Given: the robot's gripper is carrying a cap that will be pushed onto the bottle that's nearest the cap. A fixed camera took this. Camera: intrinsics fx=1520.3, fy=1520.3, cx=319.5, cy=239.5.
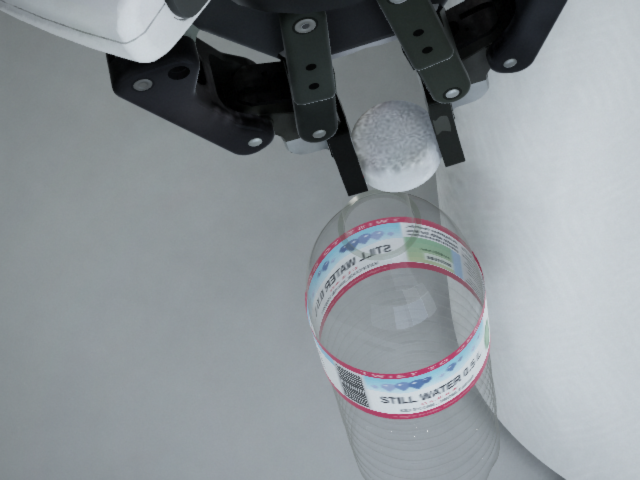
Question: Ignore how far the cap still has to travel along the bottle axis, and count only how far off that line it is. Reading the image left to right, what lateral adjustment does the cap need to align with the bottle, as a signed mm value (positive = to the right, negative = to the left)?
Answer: -10 mm
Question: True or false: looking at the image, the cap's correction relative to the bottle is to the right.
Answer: False
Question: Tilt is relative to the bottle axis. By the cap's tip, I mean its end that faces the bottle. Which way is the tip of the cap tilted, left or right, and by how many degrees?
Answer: Right, 4 degrees
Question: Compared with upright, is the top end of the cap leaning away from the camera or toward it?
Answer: toward
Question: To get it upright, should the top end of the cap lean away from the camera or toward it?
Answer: away
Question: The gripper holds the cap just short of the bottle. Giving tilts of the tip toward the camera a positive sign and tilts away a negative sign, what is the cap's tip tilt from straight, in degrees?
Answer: -3°
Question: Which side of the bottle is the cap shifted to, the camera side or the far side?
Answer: The far side, 8 mm.
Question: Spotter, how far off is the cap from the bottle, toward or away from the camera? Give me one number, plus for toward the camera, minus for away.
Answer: -8 mm
